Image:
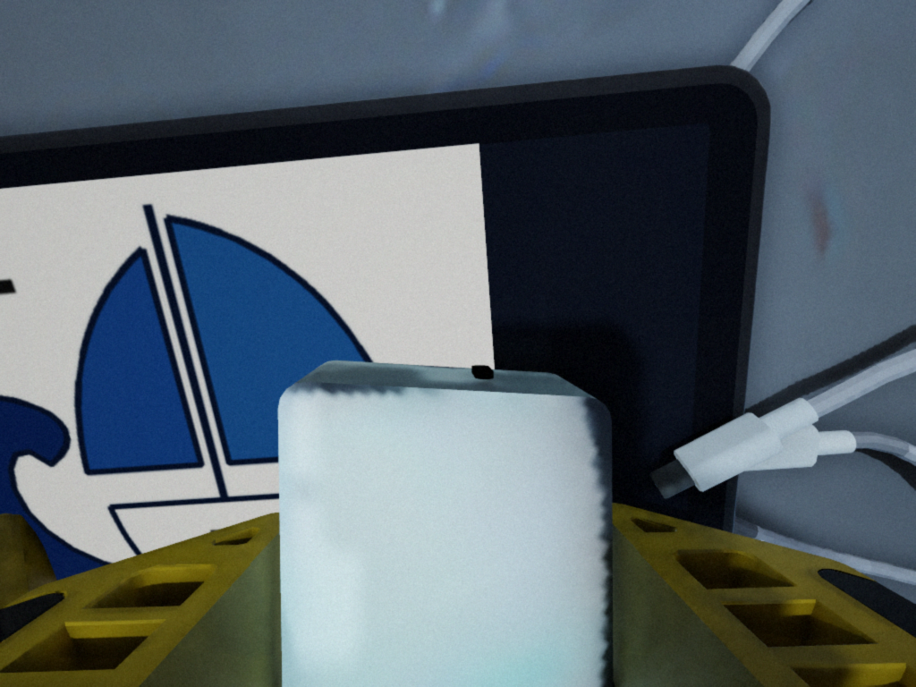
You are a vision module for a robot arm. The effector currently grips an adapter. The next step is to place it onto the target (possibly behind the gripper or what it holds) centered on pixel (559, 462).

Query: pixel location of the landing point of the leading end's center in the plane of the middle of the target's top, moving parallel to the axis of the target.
(447, 452)
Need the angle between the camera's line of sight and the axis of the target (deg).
33°
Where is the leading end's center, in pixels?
(445, 497)
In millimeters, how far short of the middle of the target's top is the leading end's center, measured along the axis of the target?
17.9 mm
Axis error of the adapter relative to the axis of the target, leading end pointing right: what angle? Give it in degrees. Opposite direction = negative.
-6
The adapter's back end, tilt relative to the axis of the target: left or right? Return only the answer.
Right
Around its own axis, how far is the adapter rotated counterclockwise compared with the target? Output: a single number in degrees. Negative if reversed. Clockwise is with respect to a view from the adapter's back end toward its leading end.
-7
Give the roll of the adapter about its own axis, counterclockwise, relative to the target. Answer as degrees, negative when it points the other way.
-7
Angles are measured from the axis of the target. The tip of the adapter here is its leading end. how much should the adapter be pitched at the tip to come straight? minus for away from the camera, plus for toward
+11°
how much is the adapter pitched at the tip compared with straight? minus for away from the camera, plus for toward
-11°
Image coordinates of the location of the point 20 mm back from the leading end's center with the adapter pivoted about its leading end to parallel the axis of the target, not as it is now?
(442, 570)
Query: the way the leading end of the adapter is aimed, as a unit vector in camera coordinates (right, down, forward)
[-0.07, -0.10, 0.99]
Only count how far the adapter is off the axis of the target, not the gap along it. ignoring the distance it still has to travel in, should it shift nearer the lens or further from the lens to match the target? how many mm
further from the lens, 7.2 mm
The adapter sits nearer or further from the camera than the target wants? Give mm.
Nearer, 7.2 mm.
